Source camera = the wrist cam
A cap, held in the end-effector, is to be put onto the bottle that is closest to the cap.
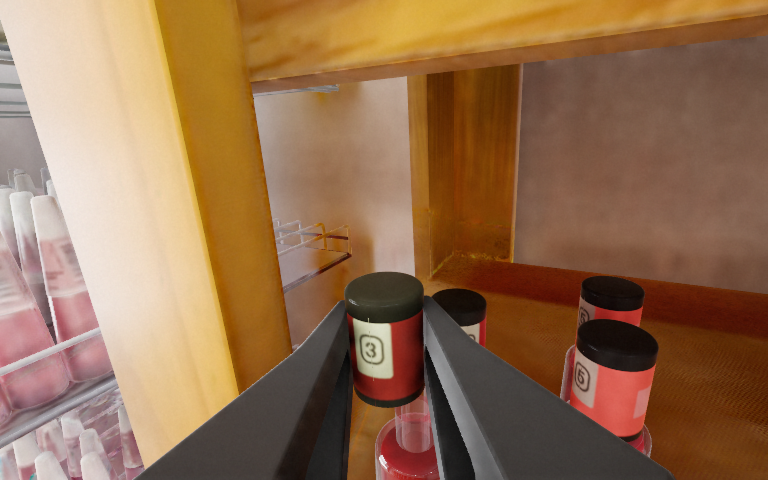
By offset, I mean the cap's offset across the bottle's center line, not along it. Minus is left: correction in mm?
7.5 mm

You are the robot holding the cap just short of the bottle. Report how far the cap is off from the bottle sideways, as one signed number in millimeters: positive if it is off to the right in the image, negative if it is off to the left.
-7.5 mm

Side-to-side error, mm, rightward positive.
-7.5 mm

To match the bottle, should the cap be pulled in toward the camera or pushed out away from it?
Pushed out
